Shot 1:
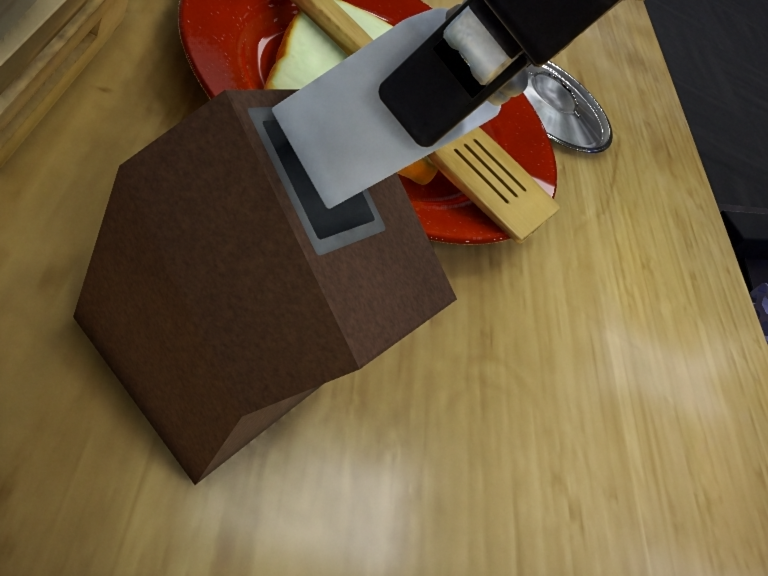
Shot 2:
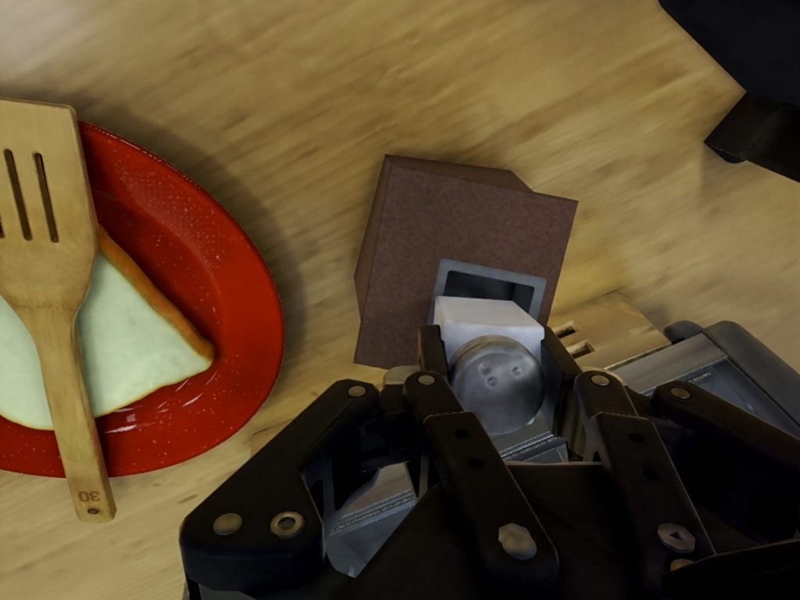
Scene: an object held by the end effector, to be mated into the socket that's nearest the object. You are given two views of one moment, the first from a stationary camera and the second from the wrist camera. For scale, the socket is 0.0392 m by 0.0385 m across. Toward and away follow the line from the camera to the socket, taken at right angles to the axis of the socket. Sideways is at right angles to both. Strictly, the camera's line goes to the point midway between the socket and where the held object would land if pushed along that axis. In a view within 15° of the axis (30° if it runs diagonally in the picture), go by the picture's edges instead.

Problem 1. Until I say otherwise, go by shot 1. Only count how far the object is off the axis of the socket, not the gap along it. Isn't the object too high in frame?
Yes

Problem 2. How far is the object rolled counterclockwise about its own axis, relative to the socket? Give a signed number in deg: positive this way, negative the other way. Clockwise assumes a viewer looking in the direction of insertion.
7

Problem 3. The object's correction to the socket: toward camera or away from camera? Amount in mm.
Toward camera, 5 mm.

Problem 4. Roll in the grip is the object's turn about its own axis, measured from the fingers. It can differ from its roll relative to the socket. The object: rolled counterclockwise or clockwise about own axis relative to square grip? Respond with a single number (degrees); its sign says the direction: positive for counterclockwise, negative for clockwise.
-2
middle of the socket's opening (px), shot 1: (322, 174)
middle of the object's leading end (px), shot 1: (322, 149)
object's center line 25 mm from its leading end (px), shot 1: (384, 112)
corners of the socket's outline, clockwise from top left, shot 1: (261, 121), (326, 116), (375, 220), (318, 240)
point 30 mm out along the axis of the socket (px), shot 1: (397, 130)
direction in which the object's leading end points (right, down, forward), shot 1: [-0.79, 0.37, 0.48]
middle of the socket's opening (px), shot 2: (481, 321)
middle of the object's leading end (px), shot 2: (471, 336)
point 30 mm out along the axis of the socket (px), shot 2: (493, 338)
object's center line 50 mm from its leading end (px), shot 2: (488, 373)
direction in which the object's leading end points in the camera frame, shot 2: [0.03, -0.17, 0.98]
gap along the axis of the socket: 2 mm
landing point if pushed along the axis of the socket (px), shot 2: (470, 335)
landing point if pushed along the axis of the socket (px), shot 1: (318, 152)

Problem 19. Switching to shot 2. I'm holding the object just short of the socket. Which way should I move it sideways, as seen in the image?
Right.

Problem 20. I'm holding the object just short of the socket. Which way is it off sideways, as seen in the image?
Left.
